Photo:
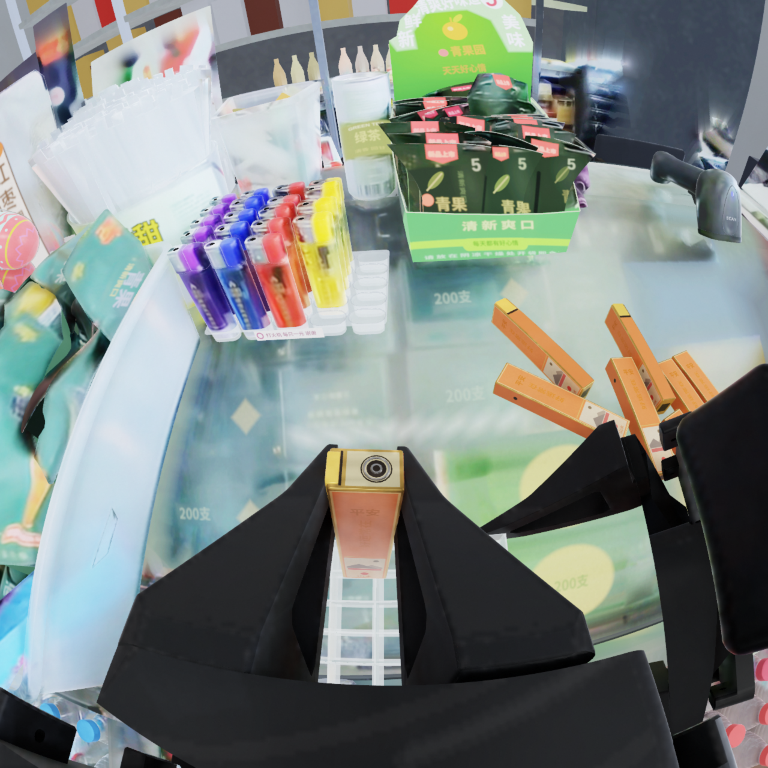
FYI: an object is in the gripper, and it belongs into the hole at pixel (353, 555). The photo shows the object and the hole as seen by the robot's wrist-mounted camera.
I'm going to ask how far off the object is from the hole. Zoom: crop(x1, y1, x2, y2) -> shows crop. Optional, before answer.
crop(290, 530, 420, 660)
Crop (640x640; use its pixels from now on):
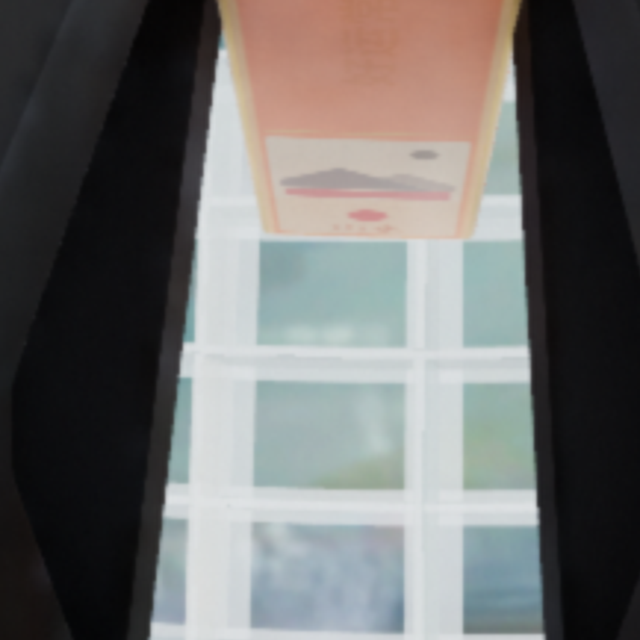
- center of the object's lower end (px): (369, 175)
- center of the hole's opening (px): (313, 128)
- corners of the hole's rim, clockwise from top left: (215, 61), (413, 58), (414, 195), (212, 197)
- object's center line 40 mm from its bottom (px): (370, 10)
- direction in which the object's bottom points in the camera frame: [-0.04, 0.67, 0.74]
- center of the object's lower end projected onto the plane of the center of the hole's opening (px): (385, 198)
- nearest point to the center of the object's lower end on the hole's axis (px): (292, 100)
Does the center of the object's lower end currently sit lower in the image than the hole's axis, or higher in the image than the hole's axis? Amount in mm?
lower, 6.6 mm
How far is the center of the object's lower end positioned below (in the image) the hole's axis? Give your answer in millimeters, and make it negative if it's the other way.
6.6
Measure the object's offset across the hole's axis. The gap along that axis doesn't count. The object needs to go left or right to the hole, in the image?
Left
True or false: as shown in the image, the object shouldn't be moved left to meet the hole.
False
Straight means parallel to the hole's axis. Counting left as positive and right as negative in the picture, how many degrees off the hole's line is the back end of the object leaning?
-7°
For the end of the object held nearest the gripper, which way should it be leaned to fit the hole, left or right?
left
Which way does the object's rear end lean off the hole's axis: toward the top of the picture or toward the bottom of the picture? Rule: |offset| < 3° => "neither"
up
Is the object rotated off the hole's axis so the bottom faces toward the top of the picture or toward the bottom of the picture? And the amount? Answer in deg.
down, 6°
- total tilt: 9°
